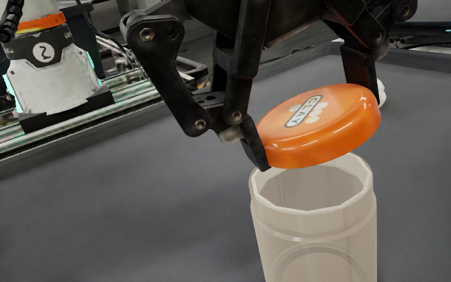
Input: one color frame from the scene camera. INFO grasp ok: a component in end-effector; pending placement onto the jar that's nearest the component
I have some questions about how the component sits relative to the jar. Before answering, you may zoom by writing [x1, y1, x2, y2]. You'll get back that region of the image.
[190, 50, 420, 280]
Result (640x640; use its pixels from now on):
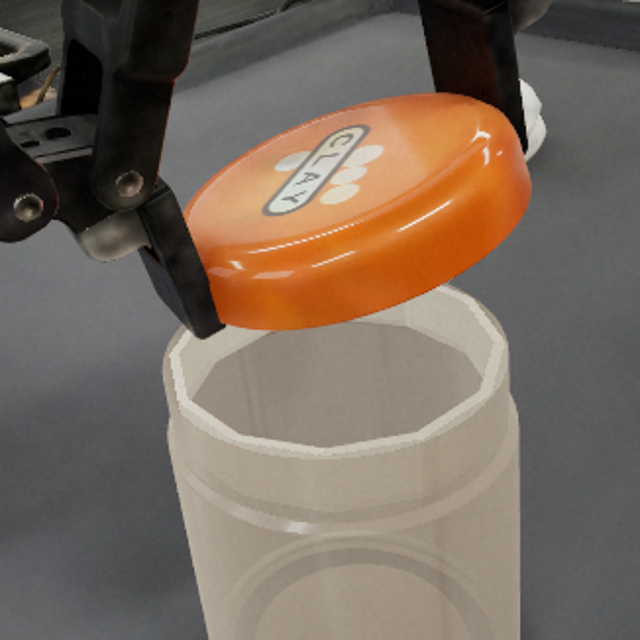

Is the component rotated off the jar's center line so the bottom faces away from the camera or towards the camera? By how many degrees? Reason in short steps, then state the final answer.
Bottom at [351, 230]
10 mm back along its center line: [335, 190]
If it were straight, that would be at [347, 188]
The difference has a component of 0.4 px away from the camera
At about 2.06 px/mm, that's 0.4 / 2.06 = 0.2 mm
Its upper end leans asin(0.2 / 10) = 1° that way, so its bottom points towards the camera
Answer: towards, 1°

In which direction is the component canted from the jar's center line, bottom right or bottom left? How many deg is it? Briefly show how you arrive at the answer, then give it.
Bottom at [351, 230]
10 mm back along its center line: [335, 190]
If it were straight, that would be at [347, 188]
The difference has a component of 11.8 px left
At about 4.96 px/mm, that's 11.8 / 4.96 = 2.4 mm
Its upper end leans asin(2.4 / 10) = 14° that way, so its bottom points right
Answer: right, 14°

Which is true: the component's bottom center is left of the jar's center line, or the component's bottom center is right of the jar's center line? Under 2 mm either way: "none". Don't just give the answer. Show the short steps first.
Bottom at [351, 230], jar at [329, 347]
Gap along the axis ≈ 14.1 mm
Pushed straight on, it lands at [356, 287]
Its miss has a component of 33.4 px right
Scale that way ≈ 4.92 px/mm
Offset = 33.4 / 4.92 = 6.8 mm
Answer: right

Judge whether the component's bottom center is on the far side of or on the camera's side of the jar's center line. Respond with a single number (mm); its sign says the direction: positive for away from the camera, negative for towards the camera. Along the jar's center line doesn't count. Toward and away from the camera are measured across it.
+22.5

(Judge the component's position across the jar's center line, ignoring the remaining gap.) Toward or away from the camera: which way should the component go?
Toward the camera
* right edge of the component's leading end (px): [528, 174]
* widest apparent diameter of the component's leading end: 356 px
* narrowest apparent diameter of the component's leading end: 151 px
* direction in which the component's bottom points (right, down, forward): [0.42, 0.83, 0.36]
